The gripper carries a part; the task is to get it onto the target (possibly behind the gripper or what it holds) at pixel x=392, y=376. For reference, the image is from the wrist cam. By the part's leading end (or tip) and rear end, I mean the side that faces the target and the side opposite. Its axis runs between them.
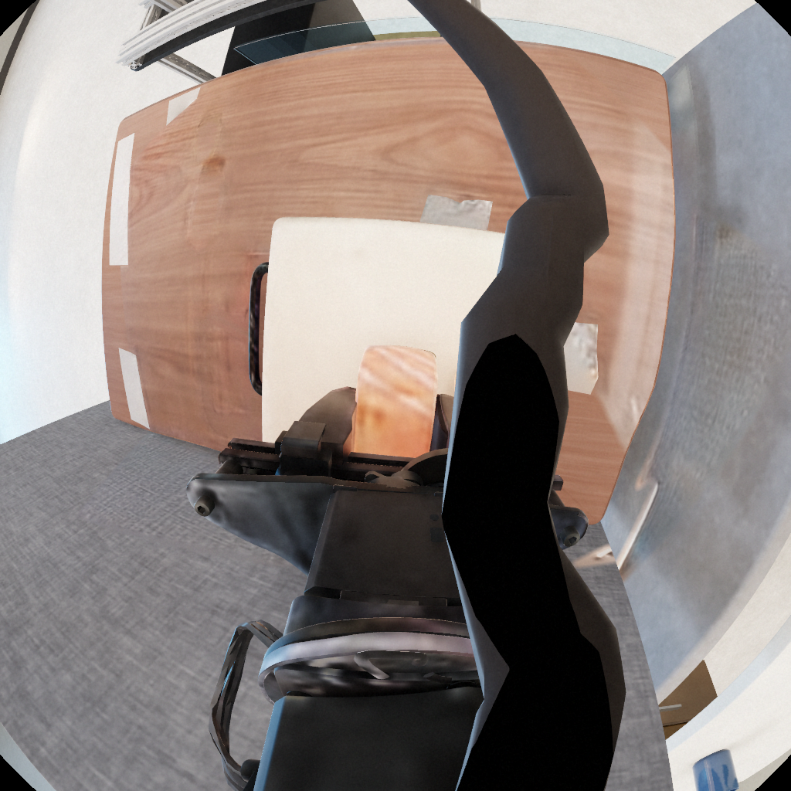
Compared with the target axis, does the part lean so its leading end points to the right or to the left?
Left
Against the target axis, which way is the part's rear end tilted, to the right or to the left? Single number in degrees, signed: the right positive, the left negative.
13
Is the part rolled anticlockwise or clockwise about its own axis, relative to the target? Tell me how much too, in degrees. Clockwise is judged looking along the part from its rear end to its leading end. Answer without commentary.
Anticlockwise, 3 degrees
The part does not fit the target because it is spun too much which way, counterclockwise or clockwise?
counterclockwise
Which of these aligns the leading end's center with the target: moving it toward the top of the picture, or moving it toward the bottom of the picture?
Up
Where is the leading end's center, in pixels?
[394, 406]
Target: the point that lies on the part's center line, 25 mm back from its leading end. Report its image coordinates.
[393, 427]
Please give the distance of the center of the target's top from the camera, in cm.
17.2 cm
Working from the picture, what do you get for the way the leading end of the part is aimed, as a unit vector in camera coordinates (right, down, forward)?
[0.02, -0.26, 0.97]
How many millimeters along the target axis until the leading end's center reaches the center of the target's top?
23.4 mm
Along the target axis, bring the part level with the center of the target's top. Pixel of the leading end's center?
[407, 391]
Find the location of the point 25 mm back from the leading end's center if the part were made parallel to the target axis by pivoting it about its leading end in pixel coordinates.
[377, 427]
